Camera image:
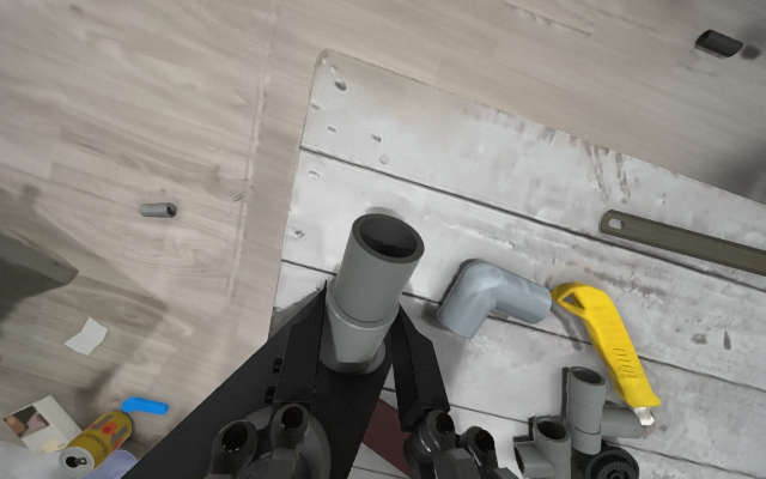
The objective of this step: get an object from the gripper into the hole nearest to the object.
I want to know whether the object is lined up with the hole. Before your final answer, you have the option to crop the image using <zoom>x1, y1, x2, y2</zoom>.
<zoom>200, 120, 510, 430</zoom>
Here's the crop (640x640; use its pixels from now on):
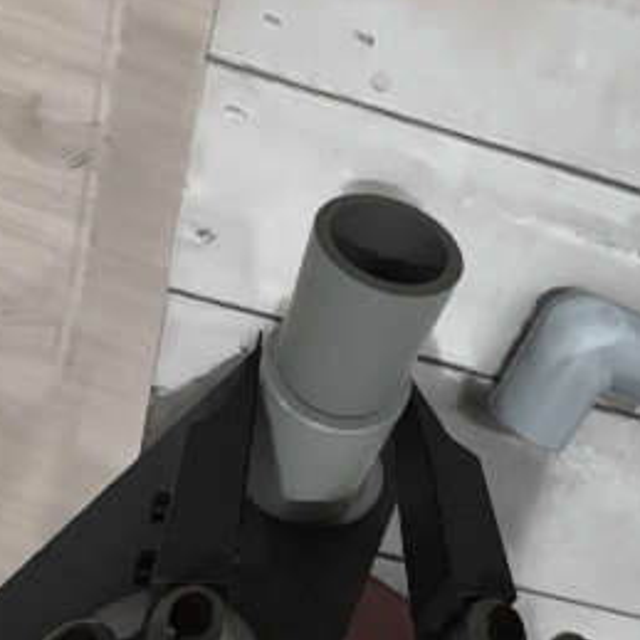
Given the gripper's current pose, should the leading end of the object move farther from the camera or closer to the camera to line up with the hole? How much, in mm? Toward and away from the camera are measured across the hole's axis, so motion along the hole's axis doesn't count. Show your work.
Leading end at (301, 457), hole at (312, 459)
Gap along the axis ≈ 5.4 mm
Pushed straight in, it lands at (296, 471)
Its miss has a component of 16.4 px closer to the camera
Scale that way ≈ 2.93 px/mm
Offset = 16.4 / 2.93 = 5.6 mm
Final answer: 5.6 mm farther
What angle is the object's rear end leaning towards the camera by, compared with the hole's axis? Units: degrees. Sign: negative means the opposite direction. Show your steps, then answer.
Leading end at (301, 457)
50 mm back along its center line: (350, 336)
If it were straight, that would be at (351, 304)
The difference has a component of 26.0 px closer to the camera
At about 2.51 px/mm, that's 26.0 / 2.51 = 10.4 mm
Its rear end leans asin(10.4 / 50) = 12° that way, so its leading end points farther from the camera
Final answer: 12
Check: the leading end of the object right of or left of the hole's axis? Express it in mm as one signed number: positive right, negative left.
-3.1
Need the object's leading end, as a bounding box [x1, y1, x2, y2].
[236, 402, 362, 522]
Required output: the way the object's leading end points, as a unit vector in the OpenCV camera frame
[-0.30, 0.74, 0.60]
